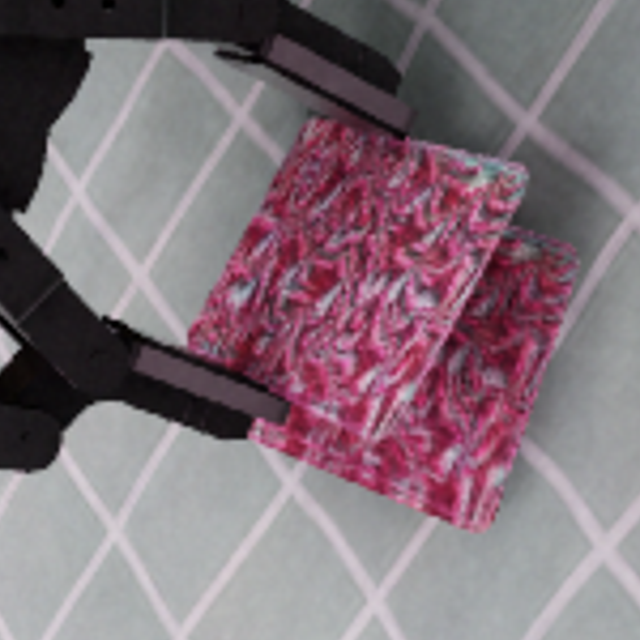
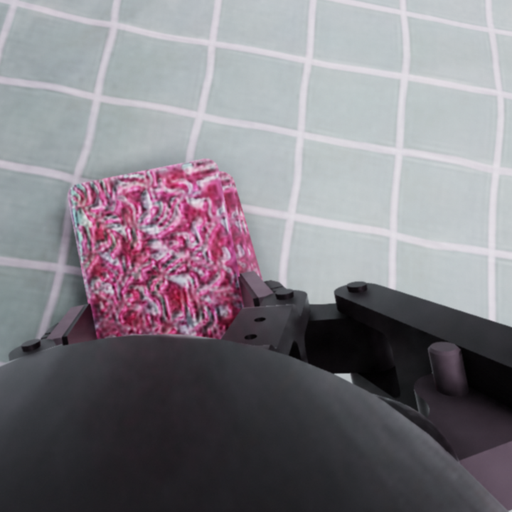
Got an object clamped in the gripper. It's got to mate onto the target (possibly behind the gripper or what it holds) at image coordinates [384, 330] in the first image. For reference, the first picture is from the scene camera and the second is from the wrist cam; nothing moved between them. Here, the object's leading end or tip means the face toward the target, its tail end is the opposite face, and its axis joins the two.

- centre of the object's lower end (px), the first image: (318, 313)
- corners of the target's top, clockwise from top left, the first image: (296, 153), (585, 248), (485, 535), (215, 399)
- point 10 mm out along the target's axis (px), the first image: (350, 321)
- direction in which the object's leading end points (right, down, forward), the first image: [0.70, 0.44, 0.57]
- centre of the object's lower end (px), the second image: (190, 282)
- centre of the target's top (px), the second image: (185, 283)
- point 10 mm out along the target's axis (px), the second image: (188, 283)
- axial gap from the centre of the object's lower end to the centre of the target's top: 19.4 mm
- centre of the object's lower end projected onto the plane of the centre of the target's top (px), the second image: (185, 282)
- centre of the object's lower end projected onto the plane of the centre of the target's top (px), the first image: (385, 331)

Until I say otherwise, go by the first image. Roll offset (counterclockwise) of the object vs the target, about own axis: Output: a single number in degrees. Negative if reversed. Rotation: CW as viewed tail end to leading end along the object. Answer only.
0

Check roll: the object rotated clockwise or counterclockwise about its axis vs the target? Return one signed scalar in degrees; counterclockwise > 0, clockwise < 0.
0

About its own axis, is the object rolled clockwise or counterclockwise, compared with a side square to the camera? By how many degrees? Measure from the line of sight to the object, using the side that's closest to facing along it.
5° counterclockwise

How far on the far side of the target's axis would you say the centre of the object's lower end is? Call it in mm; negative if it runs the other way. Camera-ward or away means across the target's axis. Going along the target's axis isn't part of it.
-0.4

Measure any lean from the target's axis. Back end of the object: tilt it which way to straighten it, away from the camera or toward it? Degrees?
Toward the camera, 11°

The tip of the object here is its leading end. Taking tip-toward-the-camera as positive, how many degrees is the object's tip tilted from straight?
11 degrees

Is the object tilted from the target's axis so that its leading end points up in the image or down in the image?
down
